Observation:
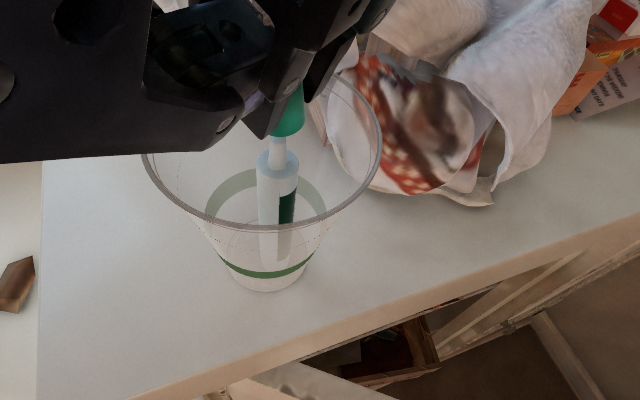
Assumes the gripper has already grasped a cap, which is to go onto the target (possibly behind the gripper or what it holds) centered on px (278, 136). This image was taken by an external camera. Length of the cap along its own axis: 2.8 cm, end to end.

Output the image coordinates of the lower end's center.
(282, 120)

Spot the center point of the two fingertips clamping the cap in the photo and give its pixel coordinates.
(271, 95)

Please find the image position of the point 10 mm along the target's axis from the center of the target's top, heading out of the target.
(278, 117)

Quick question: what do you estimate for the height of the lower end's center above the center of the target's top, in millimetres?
9.3 mm

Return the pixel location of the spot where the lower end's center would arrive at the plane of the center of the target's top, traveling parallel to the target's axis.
(282, 138)

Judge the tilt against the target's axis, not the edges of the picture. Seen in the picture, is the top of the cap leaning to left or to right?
left

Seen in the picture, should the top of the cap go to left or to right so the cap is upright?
right

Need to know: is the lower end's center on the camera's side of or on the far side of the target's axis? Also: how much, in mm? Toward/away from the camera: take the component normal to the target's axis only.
Camera's side, 0.7 mm

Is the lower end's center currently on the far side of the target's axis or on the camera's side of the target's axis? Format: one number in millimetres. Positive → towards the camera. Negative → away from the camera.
+0.7

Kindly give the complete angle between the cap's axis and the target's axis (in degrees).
12 degrees
